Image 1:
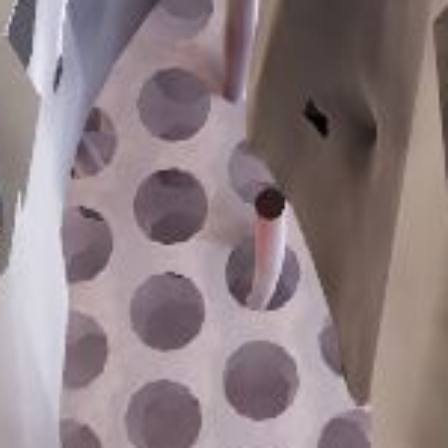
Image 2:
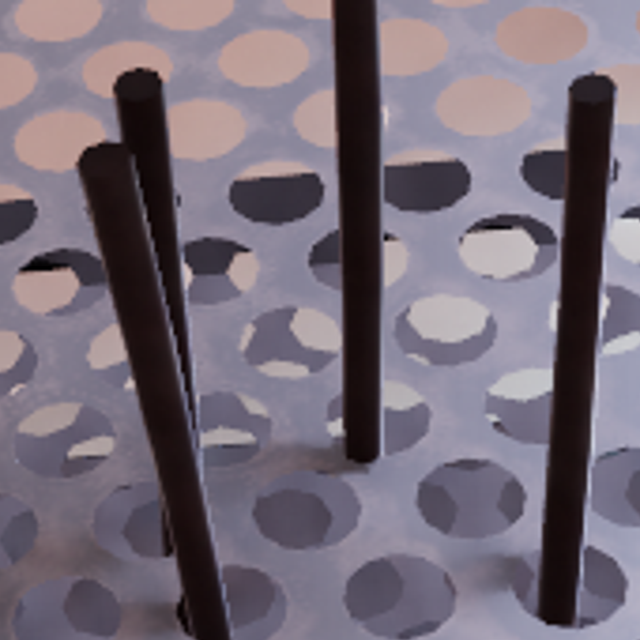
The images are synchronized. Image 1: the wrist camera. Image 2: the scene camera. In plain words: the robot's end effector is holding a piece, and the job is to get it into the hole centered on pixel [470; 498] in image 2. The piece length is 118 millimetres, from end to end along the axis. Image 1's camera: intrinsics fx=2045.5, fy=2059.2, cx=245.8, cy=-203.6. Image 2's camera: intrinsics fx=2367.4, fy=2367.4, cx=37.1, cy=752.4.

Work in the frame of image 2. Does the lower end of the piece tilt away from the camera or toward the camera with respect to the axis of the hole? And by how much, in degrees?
2 deg toward
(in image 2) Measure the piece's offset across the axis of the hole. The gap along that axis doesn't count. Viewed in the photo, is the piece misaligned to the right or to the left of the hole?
Left
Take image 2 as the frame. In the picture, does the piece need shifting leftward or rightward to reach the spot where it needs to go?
It needs shifting rightward.
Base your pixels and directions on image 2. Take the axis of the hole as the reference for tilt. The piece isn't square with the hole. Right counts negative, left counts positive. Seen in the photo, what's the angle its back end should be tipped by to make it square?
-3°
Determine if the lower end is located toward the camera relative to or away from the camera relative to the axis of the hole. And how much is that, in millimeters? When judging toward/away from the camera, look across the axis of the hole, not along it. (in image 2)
4.0 mm away
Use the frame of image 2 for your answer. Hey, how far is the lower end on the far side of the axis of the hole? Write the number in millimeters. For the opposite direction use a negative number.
4.0
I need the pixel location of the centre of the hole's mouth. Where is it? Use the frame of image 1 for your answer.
(264, 169)
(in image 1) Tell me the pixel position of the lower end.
(234, 90)
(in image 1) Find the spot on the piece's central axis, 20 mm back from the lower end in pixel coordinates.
(231, 43)
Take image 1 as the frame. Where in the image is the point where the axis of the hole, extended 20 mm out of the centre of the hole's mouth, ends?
(267, 141)
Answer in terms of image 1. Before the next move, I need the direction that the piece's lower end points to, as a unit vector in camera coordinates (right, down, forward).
[0.01, 0.36, 0.93]
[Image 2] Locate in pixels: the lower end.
(363, 451)
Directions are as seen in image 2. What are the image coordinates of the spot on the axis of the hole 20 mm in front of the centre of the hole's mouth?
(480, 293)
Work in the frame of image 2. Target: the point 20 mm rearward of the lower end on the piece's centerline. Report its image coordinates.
(348, 238)
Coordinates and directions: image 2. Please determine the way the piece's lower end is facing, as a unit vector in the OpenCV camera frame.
[0.16, 0.63, 0.76]
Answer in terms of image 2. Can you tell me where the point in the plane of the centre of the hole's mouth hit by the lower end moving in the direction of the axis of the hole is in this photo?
(363, 458)
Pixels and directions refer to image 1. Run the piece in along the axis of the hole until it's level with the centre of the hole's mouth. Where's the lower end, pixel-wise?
(234, 91)
